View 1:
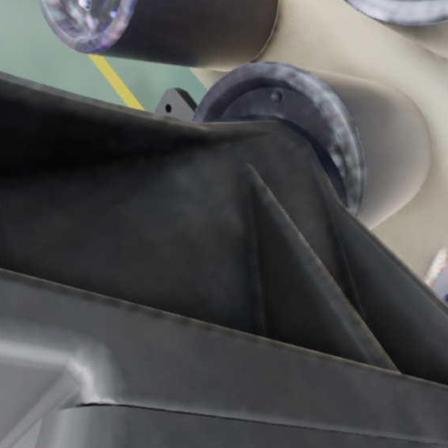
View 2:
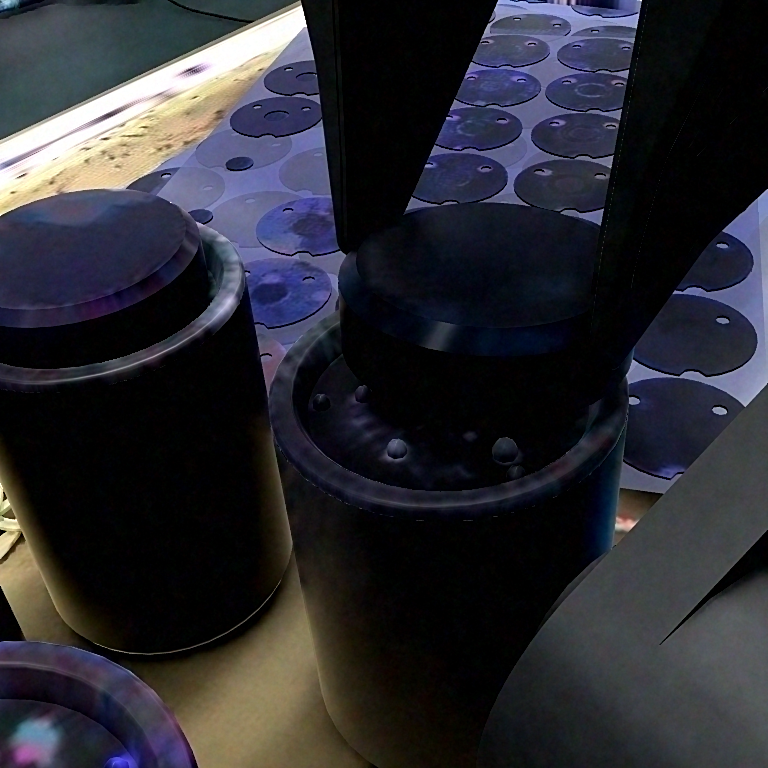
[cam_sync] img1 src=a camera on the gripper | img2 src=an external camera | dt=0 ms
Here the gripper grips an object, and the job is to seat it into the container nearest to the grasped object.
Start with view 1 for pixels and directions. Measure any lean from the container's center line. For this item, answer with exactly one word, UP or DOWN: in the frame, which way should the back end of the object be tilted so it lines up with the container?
UP
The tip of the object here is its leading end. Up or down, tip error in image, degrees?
Up 5°
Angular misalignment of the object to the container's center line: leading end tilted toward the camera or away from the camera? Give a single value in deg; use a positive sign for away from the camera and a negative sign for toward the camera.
3
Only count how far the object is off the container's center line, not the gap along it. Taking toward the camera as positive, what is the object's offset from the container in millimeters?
1.7 mm
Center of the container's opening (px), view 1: [259, 176]
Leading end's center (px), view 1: [262, 207]
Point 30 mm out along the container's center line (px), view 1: [197, 190]
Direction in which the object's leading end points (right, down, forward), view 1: [0.48, -0.30, 0.82]
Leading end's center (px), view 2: [485, 337]
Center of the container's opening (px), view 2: [445, 379]
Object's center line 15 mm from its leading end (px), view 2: [488, 271]
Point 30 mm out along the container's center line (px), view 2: [440, 250]
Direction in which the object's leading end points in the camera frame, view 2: [0.01, 0.82, 0.57]
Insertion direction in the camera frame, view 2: [0.07, 0.78, 0.63]
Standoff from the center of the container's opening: 5.7 mm
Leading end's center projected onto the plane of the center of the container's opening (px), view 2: [485, 359]
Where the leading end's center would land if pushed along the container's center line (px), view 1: [271, 203]
